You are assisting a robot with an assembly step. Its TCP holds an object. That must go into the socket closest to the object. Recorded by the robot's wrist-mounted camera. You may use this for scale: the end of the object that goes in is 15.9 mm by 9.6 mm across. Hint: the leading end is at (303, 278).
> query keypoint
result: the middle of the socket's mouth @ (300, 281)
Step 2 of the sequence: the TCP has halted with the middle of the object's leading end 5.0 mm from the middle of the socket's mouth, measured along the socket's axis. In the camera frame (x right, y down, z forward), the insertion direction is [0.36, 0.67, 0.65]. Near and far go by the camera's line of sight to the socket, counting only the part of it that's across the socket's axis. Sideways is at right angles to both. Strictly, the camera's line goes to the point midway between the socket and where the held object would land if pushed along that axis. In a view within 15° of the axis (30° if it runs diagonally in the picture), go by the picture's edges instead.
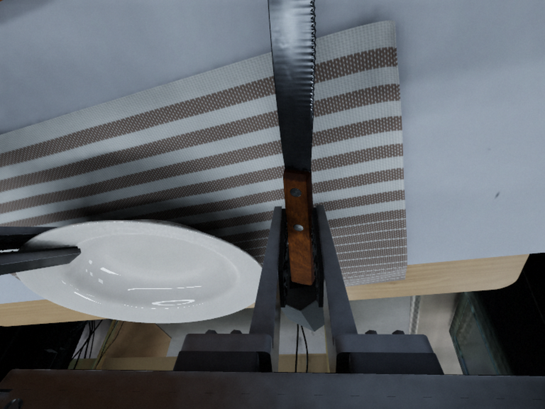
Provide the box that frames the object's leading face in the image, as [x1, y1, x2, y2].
[292, 271, 314, 286]

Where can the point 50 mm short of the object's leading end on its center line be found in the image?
(301, 233)

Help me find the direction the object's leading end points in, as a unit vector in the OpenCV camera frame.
[0.10, 0.70, 0.71]

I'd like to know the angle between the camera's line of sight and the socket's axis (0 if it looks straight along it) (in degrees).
36°

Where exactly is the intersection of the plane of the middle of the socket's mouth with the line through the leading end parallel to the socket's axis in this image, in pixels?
(305, 282)

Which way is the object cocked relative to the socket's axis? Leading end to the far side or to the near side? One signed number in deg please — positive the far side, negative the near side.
7

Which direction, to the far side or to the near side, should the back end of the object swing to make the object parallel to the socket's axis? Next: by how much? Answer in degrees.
far side, 7°

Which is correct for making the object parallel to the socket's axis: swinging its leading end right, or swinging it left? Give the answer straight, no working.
right

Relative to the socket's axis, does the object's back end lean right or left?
right

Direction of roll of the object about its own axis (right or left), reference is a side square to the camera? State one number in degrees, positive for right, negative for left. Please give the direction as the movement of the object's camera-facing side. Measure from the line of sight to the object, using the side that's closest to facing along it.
-14

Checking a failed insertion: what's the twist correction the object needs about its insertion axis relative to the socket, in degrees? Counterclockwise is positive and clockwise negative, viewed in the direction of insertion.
12°

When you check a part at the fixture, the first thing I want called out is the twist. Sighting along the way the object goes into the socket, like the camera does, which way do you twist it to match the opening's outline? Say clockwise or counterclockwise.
counterclockwise

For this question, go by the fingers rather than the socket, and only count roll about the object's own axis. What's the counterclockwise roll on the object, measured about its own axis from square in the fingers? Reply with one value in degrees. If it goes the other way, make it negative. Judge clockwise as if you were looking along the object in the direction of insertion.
-13

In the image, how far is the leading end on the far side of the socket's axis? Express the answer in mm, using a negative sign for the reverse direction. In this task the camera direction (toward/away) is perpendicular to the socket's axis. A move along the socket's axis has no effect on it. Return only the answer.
-3.4

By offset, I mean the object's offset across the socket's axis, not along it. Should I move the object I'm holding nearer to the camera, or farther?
I should move it farther.
